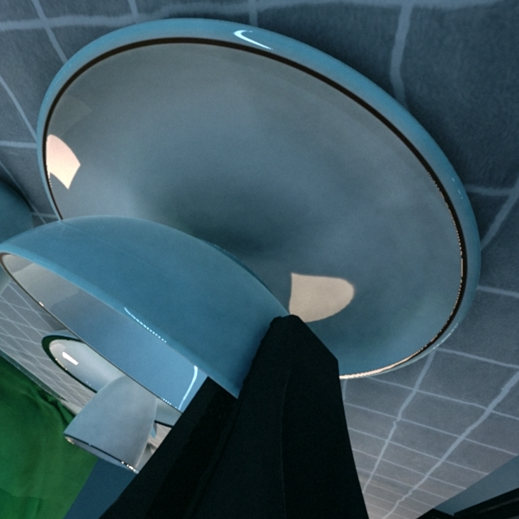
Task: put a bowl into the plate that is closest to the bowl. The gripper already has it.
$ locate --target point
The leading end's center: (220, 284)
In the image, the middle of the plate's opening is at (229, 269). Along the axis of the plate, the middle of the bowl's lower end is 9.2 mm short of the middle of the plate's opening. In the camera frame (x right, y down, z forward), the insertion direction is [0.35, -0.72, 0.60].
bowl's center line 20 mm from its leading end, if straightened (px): (199, 323)
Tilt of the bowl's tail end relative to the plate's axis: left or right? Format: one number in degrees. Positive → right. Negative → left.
-8
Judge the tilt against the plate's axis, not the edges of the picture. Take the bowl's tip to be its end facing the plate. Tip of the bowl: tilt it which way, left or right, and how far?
8° to the left
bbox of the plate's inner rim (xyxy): [49, 49, 458, 374]
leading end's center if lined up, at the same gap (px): (220, 285)
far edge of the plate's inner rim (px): (191, 339)
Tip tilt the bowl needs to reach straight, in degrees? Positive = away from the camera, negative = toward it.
+9°
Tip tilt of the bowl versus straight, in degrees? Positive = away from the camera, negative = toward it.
-9°
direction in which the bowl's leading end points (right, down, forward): [0.51, -0.72, 0.47]
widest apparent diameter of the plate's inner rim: 437 px
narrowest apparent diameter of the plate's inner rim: 284 px
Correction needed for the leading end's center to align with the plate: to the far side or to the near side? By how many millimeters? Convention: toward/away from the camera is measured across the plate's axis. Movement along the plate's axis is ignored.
0.2 mm to the far side
